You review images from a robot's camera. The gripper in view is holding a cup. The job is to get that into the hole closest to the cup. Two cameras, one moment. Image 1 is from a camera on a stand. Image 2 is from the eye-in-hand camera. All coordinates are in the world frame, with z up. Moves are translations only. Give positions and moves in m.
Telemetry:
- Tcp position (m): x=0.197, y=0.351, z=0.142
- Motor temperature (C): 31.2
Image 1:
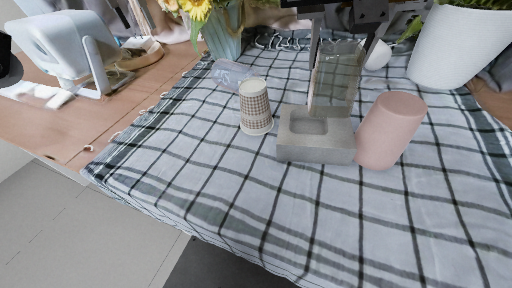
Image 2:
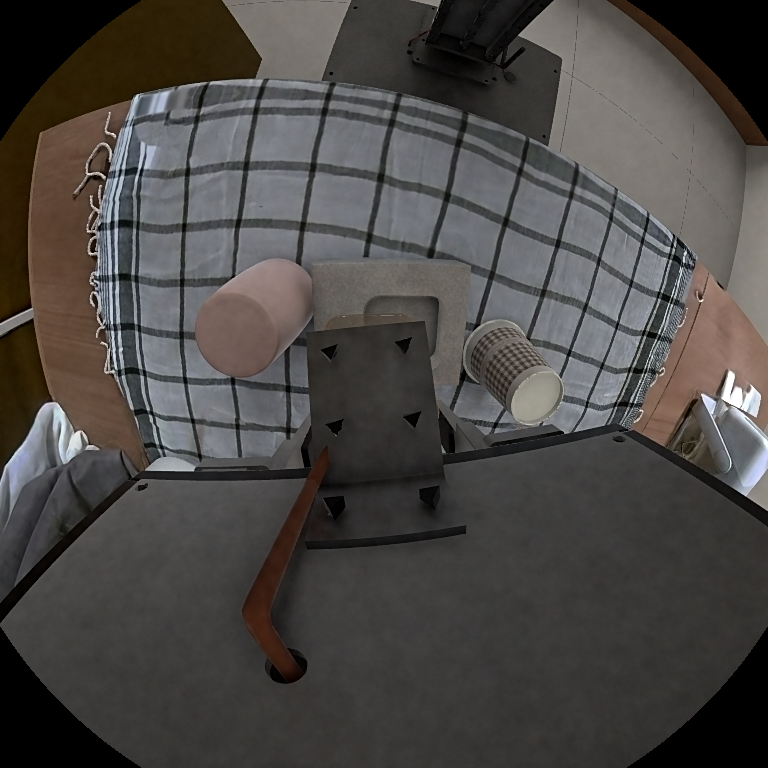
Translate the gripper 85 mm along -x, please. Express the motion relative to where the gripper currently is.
x=-0.085, y=0.000, z=0.000
